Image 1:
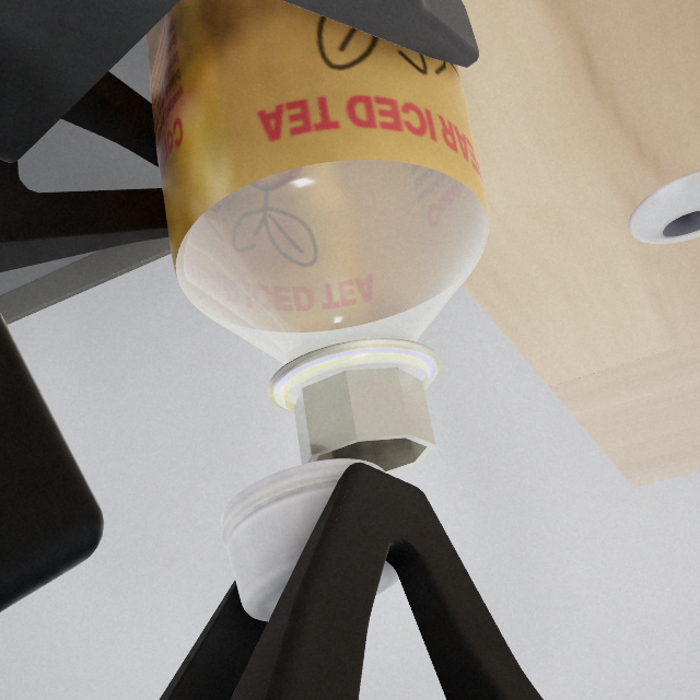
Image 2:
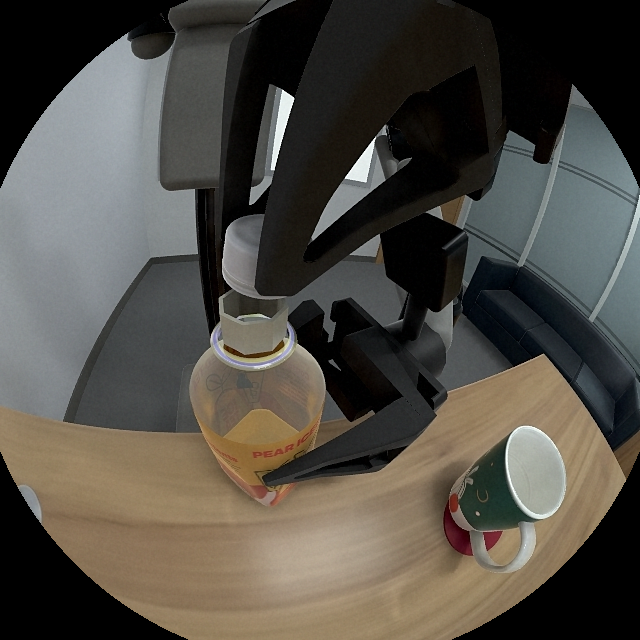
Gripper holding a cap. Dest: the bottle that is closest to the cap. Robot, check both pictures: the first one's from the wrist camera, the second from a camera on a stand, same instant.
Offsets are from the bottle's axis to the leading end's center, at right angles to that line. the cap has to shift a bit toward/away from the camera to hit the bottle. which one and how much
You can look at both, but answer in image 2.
toward, 11.5 mm
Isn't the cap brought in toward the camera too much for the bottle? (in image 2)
No
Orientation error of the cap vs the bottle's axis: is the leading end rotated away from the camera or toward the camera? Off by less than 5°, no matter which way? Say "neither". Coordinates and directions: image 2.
Away
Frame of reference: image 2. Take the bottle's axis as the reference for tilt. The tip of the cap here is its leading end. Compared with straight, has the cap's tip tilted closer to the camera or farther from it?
Farther from the camera.
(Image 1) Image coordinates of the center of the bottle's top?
(368, 459)
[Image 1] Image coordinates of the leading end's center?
(305, 503)
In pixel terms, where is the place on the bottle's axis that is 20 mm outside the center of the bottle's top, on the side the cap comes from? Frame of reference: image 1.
(388, 573)
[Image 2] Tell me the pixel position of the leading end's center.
(263, 270)
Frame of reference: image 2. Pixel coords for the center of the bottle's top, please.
(252, 302)
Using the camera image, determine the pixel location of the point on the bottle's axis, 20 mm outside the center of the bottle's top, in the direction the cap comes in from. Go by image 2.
(253, 244)
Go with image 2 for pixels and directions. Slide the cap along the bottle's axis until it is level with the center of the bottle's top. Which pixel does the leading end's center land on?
(263, 284)
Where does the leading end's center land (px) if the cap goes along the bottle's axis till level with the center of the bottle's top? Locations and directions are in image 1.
(301, 471)
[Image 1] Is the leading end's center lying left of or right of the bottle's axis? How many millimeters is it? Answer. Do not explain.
Left, 12.1 mm
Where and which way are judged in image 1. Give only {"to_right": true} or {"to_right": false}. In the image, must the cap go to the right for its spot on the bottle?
{"to_right": true}
